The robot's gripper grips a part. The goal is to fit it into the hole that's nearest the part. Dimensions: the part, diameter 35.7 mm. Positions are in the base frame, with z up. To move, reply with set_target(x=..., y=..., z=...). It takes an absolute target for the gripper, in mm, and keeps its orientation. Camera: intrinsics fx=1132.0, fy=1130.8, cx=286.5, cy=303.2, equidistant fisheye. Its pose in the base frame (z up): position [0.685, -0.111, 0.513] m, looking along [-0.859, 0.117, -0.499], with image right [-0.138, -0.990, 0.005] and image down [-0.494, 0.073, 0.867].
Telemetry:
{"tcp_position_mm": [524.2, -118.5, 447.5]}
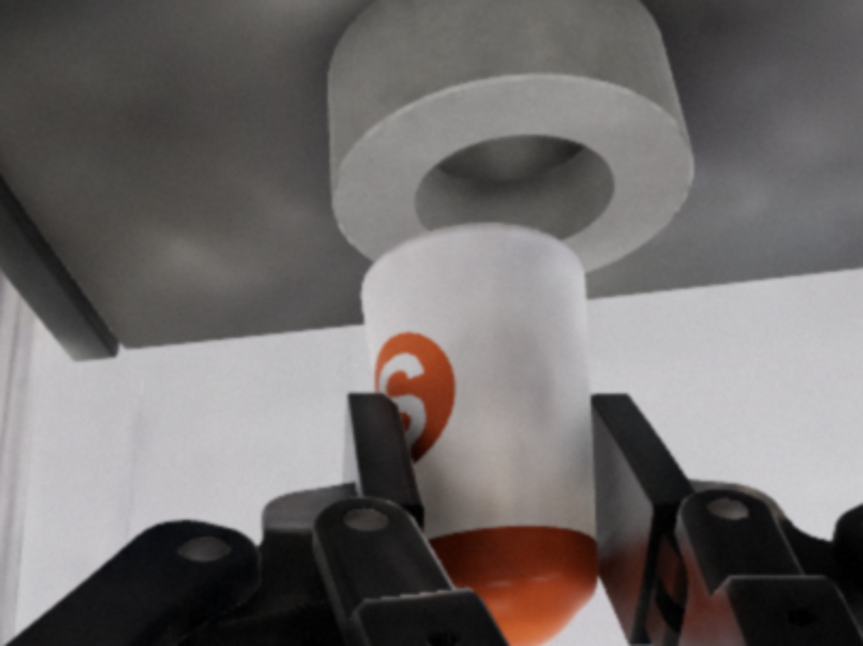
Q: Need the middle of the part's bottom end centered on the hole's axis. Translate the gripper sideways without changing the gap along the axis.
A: set_target(x=511.9, y=-128.5, z=447.5)

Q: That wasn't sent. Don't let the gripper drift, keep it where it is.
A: set_target(x=524.2, y=-118.5, z=447.5)
